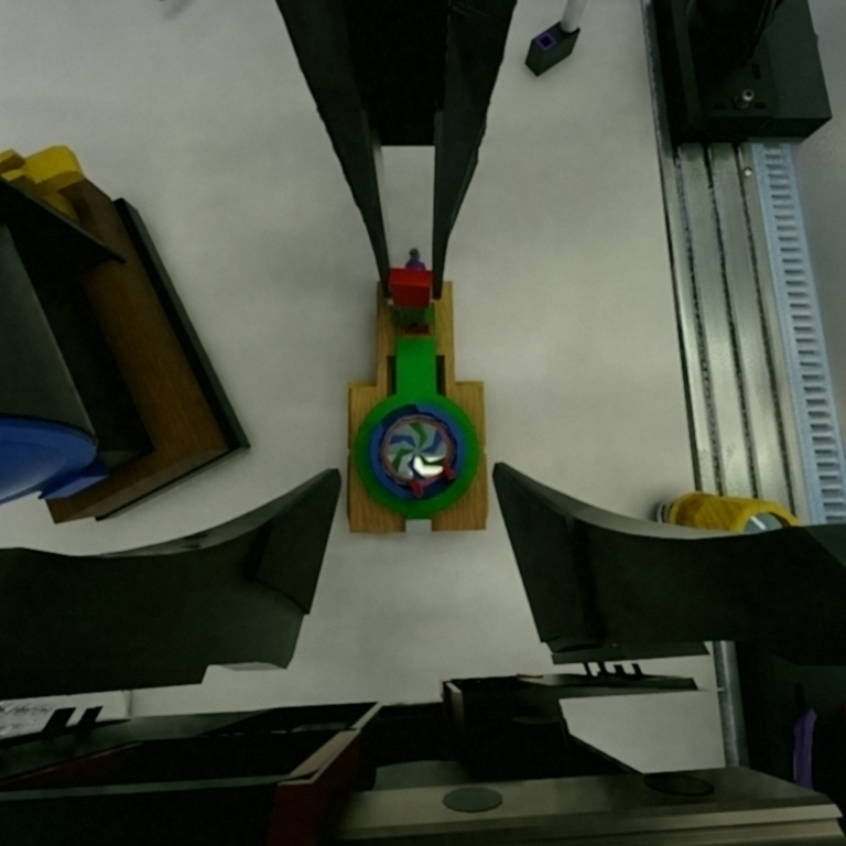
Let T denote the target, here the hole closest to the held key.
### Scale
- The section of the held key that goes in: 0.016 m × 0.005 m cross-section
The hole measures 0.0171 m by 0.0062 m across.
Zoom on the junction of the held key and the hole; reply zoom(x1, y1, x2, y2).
zoom(340, 240, 460, 360)
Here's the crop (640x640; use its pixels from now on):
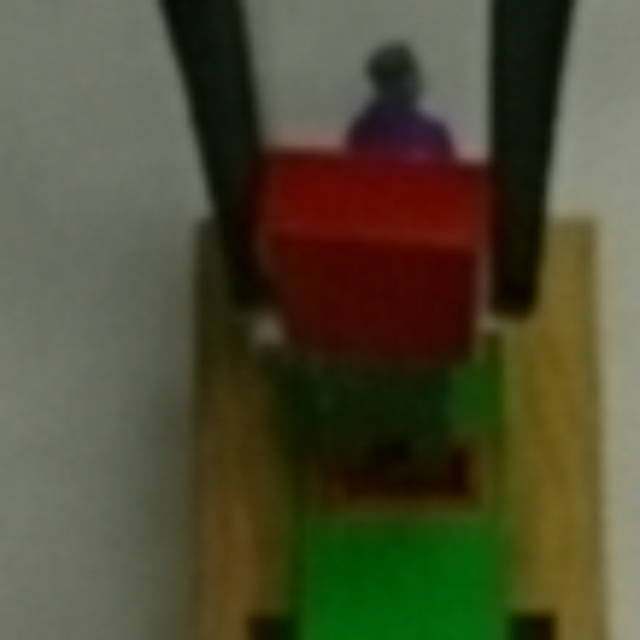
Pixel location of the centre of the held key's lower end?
x=393, y=465
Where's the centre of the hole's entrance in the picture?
x=400, y=473
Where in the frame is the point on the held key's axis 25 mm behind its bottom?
x=385, y=356
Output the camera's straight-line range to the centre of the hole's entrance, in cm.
20.1 cm
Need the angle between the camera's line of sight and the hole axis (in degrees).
25.4
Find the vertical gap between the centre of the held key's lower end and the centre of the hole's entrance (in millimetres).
2.2
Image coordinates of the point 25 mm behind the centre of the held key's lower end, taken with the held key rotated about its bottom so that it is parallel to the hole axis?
x=389, y=365
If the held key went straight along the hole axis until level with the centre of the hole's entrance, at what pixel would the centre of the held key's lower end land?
x=393, y=473
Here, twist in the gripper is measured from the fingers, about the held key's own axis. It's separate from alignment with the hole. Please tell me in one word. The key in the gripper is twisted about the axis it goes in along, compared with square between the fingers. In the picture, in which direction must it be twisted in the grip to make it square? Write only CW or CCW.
CCW
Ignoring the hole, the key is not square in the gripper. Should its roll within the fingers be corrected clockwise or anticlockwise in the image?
Anticlockwise
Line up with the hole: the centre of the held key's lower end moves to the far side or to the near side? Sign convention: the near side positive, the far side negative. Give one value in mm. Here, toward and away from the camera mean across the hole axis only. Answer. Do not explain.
0.1
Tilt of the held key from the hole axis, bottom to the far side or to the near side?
near side
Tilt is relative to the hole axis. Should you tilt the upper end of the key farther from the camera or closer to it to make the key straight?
closer
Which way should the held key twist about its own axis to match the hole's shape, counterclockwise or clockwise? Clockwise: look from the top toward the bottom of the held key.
counterclockwise
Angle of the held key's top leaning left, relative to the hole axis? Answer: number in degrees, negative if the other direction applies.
1.0
